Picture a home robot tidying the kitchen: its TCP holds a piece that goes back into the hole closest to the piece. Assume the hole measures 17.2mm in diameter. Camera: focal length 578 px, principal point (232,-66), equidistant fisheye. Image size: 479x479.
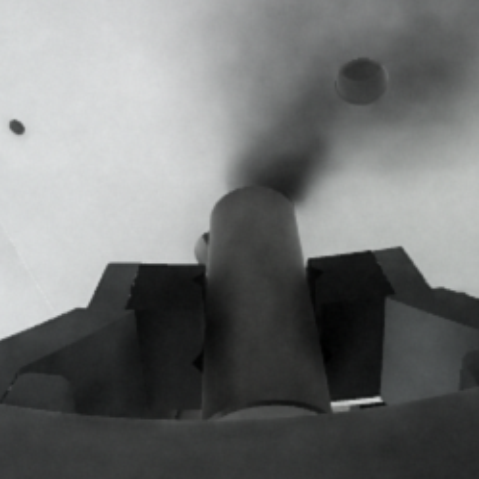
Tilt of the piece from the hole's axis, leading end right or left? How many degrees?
left, 8.1°
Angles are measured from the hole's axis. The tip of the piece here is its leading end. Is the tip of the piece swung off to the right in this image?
No.
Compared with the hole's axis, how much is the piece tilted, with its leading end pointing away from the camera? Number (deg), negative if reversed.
8.0
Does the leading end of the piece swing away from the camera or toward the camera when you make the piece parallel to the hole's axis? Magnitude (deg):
toward, 8.0°
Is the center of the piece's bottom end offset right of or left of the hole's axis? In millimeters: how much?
right, 2 mm
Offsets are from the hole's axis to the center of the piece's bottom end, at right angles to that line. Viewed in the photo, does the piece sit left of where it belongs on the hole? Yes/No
No
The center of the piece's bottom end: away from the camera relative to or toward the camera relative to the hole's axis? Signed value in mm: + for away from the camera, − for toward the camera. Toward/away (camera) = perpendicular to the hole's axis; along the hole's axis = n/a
-17
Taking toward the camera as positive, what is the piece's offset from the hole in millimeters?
17 mm
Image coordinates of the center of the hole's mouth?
(235,256)
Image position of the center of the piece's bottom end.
(252,219)
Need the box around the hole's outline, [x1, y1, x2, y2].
[195, 227, 275, 282]
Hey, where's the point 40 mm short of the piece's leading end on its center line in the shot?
(264,383)
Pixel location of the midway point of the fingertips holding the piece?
(257,295)
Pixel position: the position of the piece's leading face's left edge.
(210,214)
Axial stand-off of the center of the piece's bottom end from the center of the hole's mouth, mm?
6 mm
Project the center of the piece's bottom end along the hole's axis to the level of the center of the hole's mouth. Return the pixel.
(256,201)
